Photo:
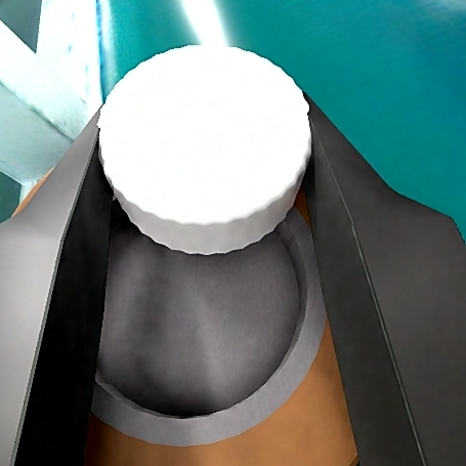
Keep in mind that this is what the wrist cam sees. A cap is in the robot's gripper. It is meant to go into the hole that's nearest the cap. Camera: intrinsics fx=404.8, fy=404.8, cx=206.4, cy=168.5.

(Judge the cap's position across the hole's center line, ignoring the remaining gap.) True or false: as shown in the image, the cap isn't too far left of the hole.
True
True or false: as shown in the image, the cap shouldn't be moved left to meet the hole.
False
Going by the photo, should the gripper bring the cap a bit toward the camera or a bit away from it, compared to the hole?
A bit toward the camera, 20.9 mm.
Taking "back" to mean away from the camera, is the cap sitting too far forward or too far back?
too far back
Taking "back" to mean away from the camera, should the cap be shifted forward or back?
forward
